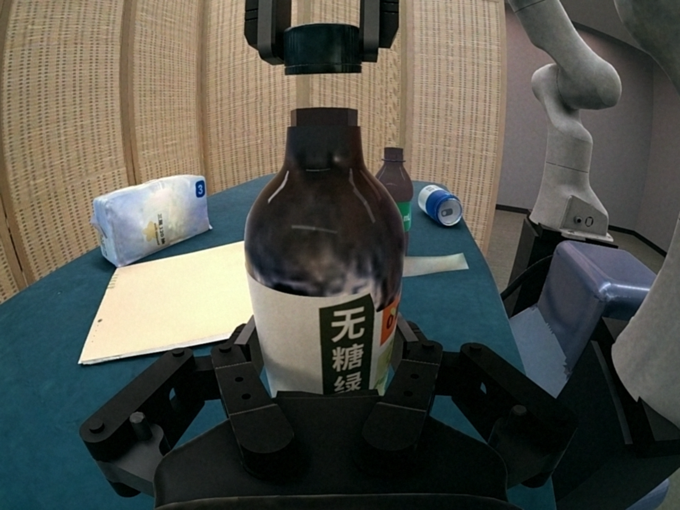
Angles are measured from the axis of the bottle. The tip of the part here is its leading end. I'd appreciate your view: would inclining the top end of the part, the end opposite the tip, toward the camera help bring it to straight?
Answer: No

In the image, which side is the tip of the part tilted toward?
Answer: Right

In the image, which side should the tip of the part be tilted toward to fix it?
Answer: Left
